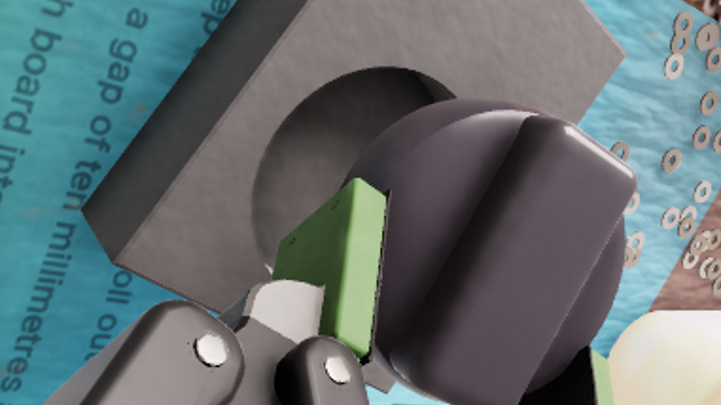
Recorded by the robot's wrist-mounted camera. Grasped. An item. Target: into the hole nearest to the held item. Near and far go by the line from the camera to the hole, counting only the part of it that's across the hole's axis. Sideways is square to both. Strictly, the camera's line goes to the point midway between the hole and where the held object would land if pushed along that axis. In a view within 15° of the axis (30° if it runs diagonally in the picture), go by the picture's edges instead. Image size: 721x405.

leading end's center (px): (466,243)
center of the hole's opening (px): (374,192)
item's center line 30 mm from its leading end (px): (536,277)
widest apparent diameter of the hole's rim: 257 px
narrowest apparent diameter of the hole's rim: 210 px
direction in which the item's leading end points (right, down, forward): [-0.45, -0.15, 0.88]
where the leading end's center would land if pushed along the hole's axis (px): (382,184)
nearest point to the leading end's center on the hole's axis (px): (457,252)
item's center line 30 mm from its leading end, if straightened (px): (555,305)

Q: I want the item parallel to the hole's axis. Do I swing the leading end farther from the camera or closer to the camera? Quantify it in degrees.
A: closer, 14.3 degrees

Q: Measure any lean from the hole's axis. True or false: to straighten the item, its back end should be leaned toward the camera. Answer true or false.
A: false

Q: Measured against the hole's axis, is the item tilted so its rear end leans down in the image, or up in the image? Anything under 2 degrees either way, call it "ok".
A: up

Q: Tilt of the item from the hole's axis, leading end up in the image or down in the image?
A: down
